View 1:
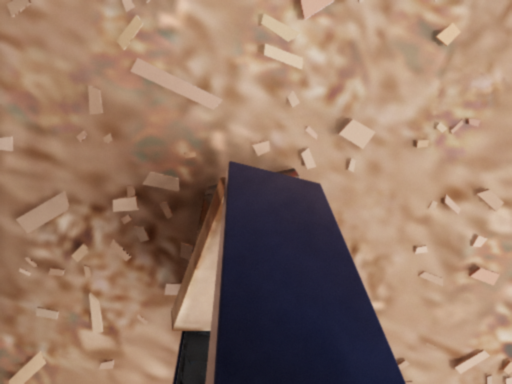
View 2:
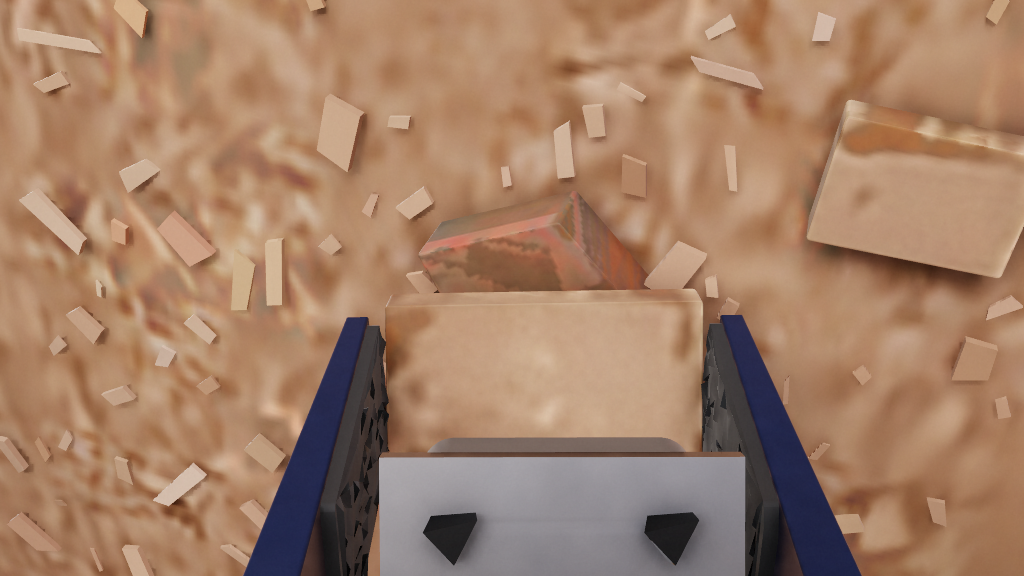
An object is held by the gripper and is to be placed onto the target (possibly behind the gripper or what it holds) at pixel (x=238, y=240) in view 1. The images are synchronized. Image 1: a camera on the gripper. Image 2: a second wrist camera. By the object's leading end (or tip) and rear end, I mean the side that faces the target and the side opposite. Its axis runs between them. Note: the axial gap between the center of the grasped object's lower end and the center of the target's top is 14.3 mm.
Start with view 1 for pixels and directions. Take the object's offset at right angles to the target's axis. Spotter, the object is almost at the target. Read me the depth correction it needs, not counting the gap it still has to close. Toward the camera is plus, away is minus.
-1 mm
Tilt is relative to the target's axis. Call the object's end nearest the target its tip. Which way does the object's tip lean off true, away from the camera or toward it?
Toward
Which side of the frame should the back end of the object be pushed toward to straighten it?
Left
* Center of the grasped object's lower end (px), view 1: [237, 254]
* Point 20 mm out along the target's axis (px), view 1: [238, 263]
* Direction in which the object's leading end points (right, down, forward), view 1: [-0.22, -0.52, 0.82]
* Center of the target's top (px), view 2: [565, 338]
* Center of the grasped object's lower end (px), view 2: [543, 382]
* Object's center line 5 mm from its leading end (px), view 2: [543, 392]
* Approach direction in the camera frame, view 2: [0.27, -0.49, 0.83]
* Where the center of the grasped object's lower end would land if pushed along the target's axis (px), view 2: [561, 340]
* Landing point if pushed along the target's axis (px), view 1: [237, 238]
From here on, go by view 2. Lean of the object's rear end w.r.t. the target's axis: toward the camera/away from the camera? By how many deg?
20° toward
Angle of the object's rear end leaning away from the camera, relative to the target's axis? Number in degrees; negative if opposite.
-20
